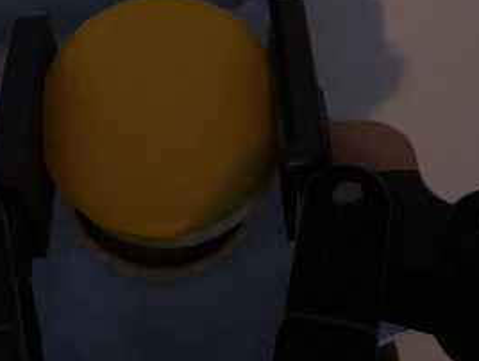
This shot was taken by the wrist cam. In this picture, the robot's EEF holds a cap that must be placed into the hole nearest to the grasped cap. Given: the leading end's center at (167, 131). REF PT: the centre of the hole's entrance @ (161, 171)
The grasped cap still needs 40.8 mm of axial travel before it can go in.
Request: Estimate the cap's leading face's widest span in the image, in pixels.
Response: 229 px
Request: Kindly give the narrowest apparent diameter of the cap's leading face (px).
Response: 222 px
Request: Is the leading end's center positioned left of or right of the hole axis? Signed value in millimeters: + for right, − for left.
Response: 2
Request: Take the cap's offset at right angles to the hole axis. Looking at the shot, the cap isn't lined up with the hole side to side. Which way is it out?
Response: Right
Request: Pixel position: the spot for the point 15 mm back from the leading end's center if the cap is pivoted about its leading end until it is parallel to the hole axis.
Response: (166, 100)
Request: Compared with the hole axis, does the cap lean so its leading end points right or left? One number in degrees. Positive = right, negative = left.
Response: 4.2
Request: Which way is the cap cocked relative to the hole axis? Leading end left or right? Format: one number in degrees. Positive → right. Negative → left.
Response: 4.2
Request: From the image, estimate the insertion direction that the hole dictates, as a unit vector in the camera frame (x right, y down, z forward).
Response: [0.01, 0.48, 0.88]
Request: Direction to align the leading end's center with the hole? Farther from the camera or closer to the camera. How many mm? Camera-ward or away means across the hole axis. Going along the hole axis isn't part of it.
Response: farther, 5 mm
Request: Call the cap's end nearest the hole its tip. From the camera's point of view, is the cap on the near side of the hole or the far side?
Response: The near side.
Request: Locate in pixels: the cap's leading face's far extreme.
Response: (160, 24)
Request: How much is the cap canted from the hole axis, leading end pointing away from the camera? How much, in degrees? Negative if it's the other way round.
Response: 5.3
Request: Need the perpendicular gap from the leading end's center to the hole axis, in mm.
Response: 5 mm
